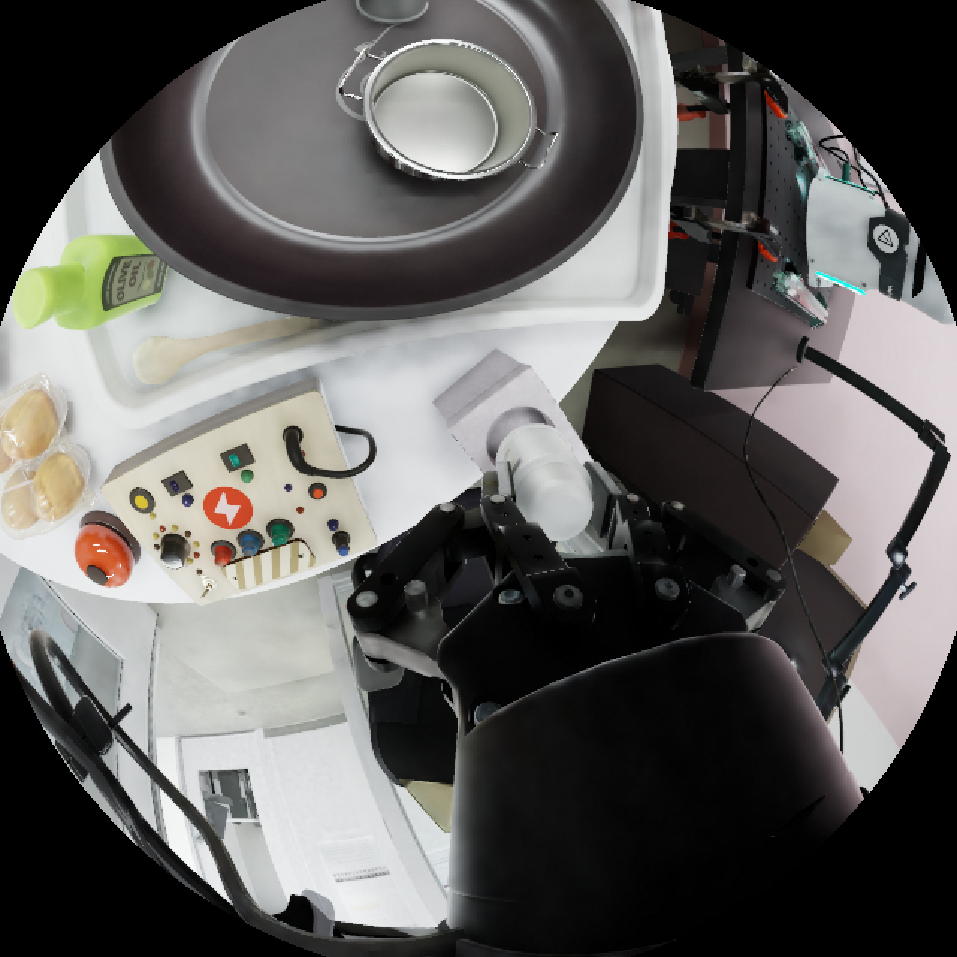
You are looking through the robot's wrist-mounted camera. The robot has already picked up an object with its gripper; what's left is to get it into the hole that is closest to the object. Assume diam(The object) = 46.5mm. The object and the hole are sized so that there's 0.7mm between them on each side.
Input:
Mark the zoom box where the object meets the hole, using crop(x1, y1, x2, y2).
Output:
crop(450, 370, 640, 560)
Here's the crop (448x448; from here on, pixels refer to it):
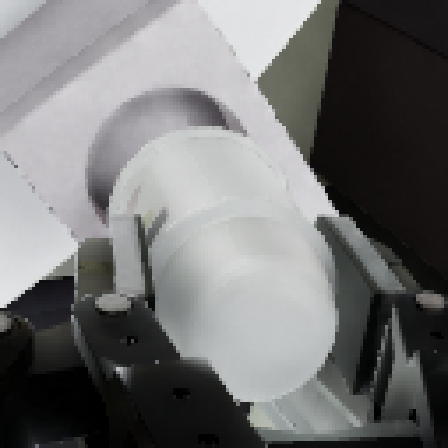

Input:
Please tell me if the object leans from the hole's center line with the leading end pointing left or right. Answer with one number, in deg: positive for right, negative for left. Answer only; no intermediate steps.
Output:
6

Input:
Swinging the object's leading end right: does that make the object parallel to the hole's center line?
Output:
No

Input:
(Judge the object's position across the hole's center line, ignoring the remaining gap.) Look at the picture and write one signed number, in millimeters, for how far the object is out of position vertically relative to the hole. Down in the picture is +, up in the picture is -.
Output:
+4.6 mm

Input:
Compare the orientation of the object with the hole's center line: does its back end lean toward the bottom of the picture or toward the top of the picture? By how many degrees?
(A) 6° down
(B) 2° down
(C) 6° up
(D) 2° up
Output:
D

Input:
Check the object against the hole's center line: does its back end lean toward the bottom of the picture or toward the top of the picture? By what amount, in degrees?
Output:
Up, 2°
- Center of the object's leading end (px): (200, 216)
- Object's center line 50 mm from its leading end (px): (240, 292)
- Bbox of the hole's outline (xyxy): [86, 86, 253, 251]
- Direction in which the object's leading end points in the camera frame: [0.00, -0.34, 0.94]

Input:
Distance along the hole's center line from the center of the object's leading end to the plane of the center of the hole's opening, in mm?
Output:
Hard to tell from this far: roughly 23 to 47 mm. A closer look would help.
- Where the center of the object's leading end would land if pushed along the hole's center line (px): (176, 186)
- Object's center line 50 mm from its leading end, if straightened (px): (267, 299)
